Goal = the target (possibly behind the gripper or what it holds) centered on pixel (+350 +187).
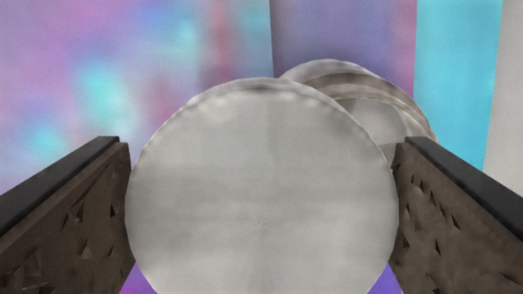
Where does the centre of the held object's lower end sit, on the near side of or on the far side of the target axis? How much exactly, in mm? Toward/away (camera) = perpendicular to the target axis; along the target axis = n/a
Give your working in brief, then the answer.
Leading end at (261, 192), target at (350, 187)
Gap along the axis ≈ 9.6 mm
Pushed straight on, it lands at (263, 176)
Its miss has a component of 27.4 px to the near side
Scale that way ≈ 3.9 px/mm
Offset = 27.4 / 3.9 = 7.0 mm
So: 7.0 mm to the near side

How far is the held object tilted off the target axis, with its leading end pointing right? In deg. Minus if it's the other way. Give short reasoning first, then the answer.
Leading end at (261, 192)
10 mm back along its center line: (261, 213)
If it were straight, that would be at (260, 214)
The difference has a component of 1.1 px right
At about 5.19 px/mm, that's 1.1 / 5.19 = 0.2 mm
Its back end leans asin(0.2 / 10) = 1° that way, so its leading end points left
So: -1

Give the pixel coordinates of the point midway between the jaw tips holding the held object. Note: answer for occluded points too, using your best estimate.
(261, 200)

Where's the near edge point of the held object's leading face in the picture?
(234, 79)

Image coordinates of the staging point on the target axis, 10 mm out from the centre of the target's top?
(359, 205)

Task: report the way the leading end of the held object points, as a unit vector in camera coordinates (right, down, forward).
[0.01, -0.29, 0.96]

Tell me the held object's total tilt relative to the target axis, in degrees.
1
